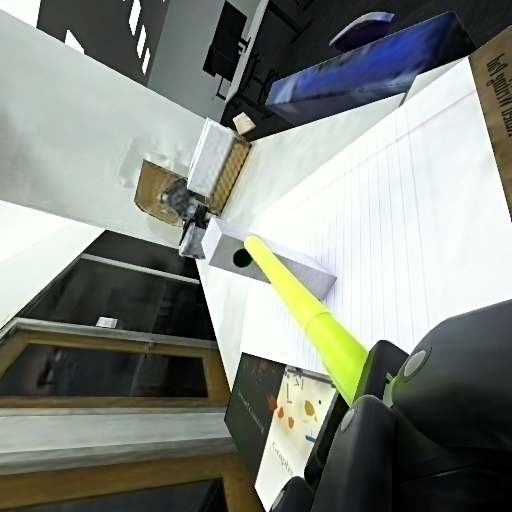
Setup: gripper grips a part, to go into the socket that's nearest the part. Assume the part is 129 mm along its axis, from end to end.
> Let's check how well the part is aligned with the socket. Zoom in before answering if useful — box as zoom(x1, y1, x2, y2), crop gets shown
zoom(210, 200, 320, 310)
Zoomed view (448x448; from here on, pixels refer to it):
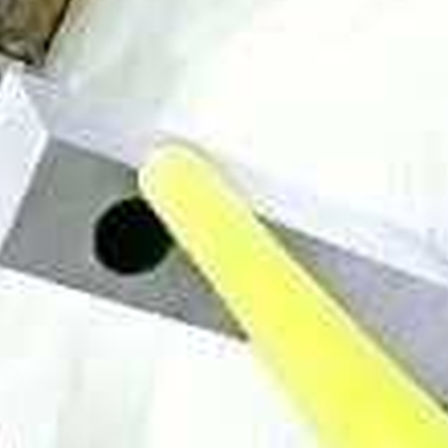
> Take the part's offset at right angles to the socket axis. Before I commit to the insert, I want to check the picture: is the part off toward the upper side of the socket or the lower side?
It's off toward the upper side in the picture.
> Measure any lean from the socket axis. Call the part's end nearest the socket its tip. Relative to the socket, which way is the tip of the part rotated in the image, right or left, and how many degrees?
Left, 4 degrees
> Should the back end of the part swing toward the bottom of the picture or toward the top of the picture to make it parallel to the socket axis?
up
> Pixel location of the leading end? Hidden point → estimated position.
(167, 171)
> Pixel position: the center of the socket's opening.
(133, 237)
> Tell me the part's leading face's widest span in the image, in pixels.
65
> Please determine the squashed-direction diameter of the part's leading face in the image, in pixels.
53
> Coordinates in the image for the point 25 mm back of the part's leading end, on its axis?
(230, 248)
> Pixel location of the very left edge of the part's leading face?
(136, 175)
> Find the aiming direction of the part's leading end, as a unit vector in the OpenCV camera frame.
[-0.37, -0.48, 0.79]
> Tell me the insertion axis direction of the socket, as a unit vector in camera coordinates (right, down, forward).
[-0.30, -0.39, 0.87]
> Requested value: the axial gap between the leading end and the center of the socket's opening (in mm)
7.1
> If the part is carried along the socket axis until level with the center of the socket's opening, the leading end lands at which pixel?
(154, 157)
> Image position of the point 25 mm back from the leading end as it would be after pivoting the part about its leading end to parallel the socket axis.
(218, 231)
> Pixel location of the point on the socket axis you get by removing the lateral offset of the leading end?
(144, 254)
